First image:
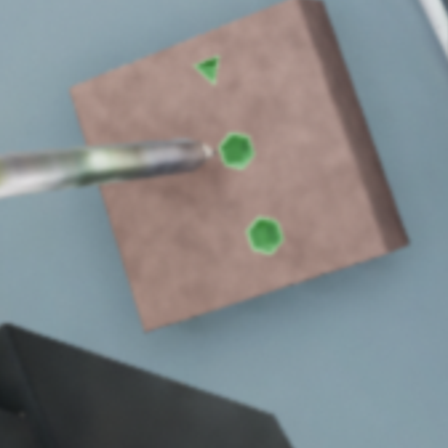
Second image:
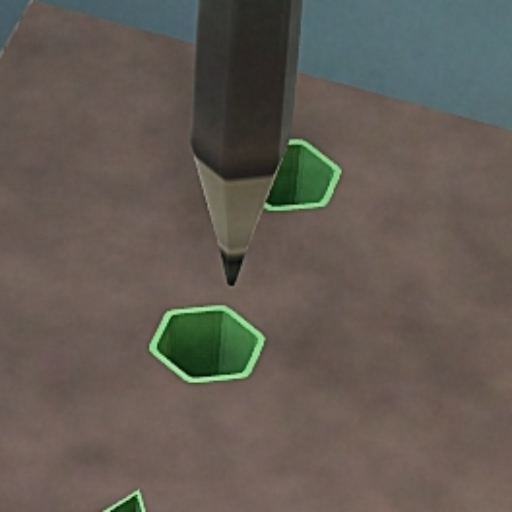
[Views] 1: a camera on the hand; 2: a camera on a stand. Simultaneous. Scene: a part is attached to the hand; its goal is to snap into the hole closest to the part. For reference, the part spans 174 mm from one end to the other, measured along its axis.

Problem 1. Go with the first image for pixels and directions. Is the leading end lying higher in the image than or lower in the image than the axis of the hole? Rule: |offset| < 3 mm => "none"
none
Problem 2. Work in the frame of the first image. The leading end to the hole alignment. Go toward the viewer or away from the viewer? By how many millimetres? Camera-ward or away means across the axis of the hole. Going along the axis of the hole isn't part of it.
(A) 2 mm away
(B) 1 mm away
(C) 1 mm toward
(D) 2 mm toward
D
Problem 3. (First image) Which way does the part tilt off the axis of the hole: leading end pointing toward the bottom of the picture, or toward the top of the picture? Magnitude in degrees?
0 deg
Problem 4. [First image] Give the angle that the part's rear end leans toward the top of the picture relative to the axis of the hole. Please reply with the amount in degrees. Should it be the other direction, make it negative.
0
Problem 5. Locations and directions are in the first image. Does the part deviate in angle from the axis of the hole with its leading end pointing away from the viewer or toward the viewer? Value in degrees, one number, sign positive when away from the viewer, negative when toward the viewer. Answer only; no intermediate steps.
0
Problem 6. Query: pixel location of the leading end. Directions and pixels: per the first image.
(216, 152)
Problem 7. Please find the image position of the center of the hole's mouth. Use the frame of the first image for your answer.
(236, 150)
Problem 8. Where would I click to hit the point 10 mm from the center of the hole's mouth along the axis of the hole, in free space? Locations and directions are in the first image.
(219, 152)
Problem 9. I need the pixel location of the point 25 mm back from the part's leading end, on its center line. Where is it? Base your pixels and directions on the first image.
(169, 157)
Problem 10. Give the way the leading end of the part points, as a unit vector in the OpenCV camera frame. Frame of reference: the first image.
[0.40, 0.10, 0.91]
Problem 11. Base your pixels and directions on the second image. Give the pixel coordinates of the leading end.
(231, 283)
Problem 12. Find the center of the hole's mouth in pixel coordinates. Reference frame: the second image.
(207, 343)
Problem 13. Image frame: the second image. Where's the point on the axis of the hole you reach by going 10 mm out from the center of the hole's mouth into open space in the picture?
(214, 250)
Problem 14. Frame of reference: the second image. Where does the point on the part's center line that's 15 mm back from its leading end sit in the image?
(241, 136)
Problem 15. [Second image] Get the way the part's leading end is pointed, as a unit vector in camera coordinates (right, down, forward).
[-0.16, 0.66, 0.73]
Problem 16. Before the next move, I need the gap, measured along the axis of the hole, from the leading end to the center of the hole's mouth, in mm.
8 mm
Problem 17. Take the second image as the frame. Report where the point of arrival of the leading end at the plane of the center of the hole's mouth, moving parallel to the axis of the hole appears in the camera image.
(225, 355)
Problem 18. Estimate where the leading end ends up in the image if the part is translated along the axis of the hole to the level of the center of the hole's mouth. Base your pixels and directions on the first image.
(229, 150)
